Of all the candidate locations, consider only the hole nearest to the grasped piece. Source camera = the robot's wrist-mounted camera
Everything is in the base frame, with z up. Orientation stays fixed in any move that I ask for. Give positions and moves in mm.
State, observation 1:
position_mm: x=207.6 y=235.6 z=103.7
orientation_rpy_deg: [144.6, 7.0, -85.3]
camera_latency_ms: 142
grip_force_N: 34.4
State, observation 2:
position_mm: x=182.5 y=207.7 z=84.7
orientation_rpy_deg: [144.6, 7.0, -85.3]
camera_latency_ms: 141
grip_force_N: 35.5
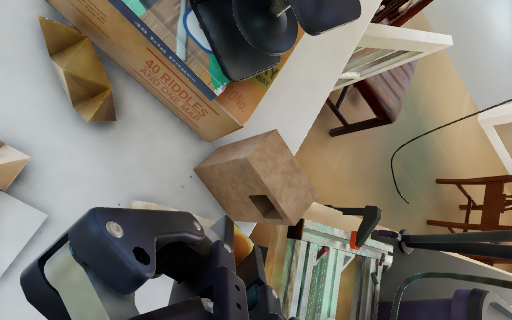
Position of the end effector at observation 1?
x=207.6 y=235.6 z=103.7
